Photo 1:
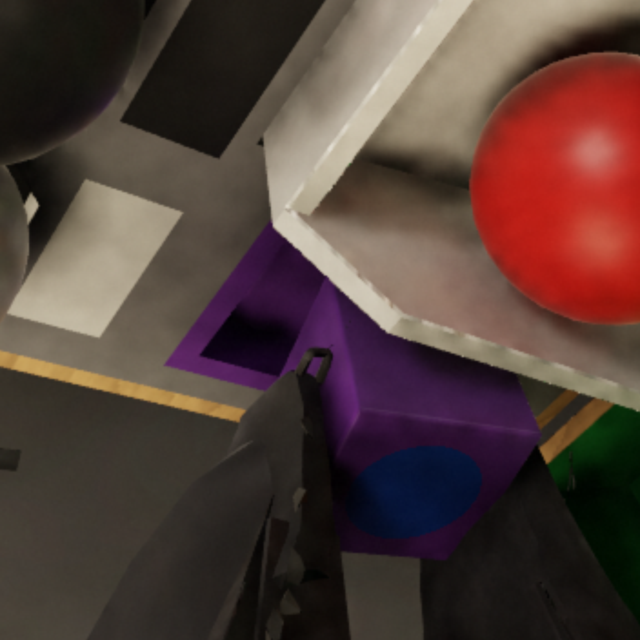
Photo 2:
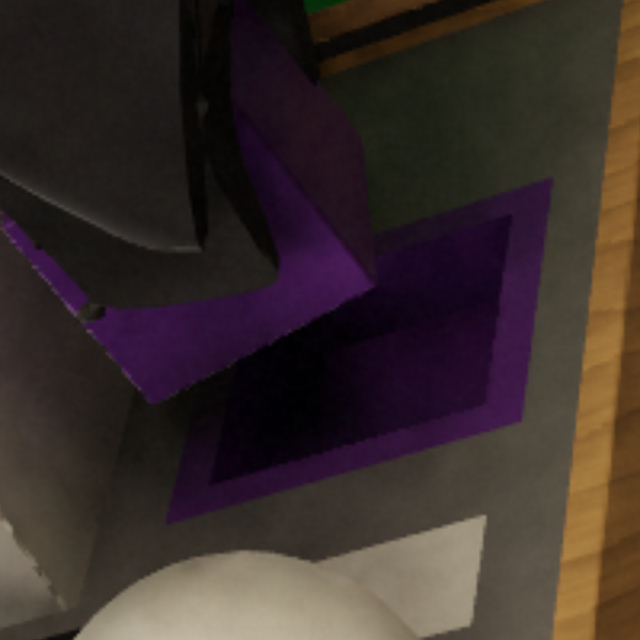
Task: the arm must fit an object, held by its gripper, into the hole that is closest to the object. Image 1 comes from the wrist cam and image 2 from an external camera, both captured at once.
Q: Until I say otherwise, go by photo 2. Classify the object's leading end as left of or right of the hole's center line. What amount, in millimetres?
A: Left, 3.9 mm

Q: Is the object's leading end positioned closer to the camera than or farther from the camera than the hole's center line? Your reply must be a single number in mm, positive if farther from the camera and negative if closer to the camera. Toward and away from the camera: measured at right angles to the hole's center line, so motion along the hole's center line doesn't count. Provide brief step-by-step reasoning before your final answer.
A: Photo 2: leading end at (261, 272), hole at (363, 348)
Photo 1: leading end at (377, 347), hole at (323, 322)
Let g be the gap along the axis, d the offset away from photo 2's camera, and s the offset to the right in photo 2
s ≈ -3.9 mm
In photo 2 it looks 9.9 mm out along the axis: 0.85 g + 0.53 d = 9.9
In photo 1 it looks 6.3 mm across the axis (right is positive): 0.98 d - 0.2 s = 6.3
Solving: g = 8.1 mm, d = 5.6 mm
=> 5.6

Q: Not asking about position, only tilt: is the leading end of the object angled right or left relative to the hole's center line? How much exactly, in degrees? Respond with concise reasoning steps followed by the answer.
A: Leading end at (261, 272)
10 mm back along its center line: (194, 189)
If it were straight, that would be at (205, 182)
The difference has a component of 12.5 px left
At about 12.17 px/mm, that's 12.5 / 12.17 = 1.0 mm
Its rear end leans asin(1.0 / 10) = 6° that way, so its leading end points right
=> Right, 6°

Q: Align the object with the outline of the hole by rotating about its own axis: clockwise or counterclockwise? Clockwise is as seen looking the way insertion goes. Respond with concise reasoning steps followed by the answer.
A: Across its leading end, its midline runs from (151, 331) to (373, 210)
Matched to the hole, that would run from (153, 315) to (372, 226)
So it's rolled about 11° counterclockwise
=> Clockwise

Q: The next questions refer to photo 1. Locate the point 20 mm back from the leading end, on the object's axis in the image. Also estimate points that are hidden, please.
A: (410, 478)

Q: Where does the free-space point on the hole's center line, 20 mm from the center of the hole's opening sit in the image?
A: (343, 450)

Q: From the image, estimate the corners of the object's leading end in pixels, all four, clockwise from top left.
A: (328, 266), (488, 298), (420, 417), (268, 396)

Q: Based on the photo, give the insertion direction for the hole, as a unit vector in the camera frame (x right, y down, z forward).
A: [-0.18, -0.58, 0.79]

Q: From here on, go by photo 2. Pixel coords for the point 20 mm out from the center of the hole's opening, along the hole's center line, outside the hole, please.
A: (252, 168)

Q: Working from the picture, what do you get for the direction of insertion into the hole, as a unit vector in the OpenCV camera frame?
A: [0.48, 0.74, 0.47]

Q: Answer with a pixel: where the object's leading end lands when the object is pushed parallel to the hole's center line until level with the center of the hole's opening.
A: (304, 342)

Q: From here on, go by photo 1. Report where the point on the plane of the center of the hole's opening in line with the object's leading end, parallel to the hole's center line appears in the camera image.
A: (367, 300)
